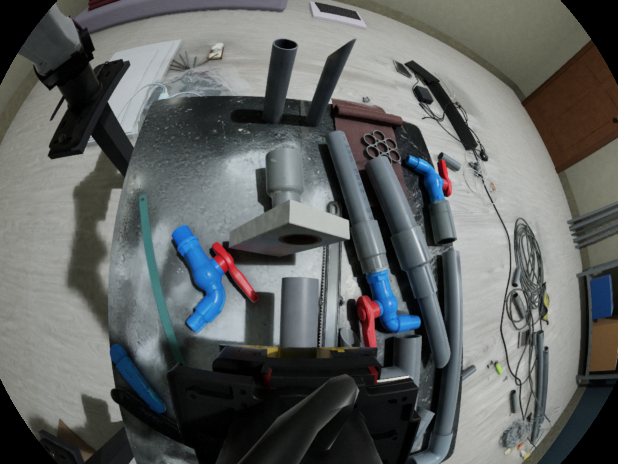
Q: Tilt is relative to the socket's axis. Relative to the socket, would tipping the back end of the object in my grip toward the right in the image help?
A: Yes
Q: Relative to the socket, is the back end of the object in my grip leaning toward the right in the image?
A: No
